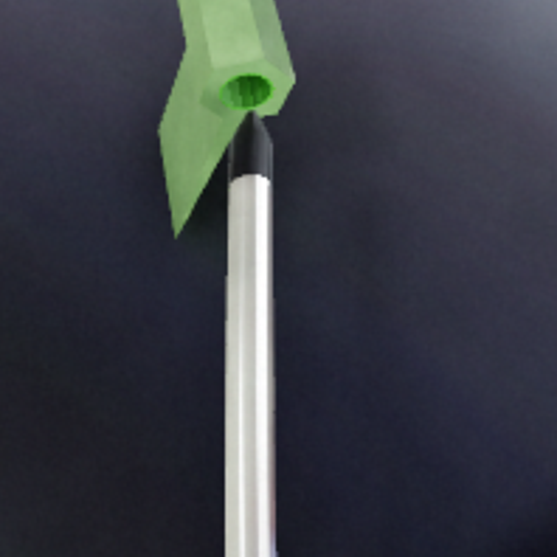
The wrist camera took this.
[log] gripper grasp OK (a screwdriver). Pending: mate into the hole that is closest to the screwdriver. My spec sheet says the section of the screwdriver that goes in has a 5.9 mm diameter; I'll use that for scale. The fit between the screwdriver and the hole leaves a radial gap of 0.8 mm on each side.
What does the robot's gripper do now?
Swing the screwdriver's tail end 8 degrees to the right, pivoting on its leading end. Move the screwdriver 2.3 mm away from the viewer. Then push it straight in.
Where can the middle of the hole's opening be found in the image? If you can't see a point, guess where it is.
[246, 91]
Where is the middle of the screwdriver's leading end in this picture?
[251, 113]
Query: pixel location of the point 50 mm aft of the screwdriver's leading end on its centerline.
[249, 389]
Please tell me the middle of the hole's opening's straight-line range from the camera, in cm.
16.6 cm
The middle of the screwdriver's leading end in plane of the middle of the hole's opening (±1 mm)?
No
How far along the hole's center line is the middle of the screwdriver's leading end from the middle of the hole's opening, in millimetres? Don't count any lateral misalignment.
7.5 mm
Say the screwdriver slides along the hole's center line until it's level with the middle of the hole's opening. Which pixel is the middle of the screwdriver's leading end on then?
[244, 81]
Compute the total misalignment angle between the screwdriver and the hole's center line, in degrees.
8 degrees
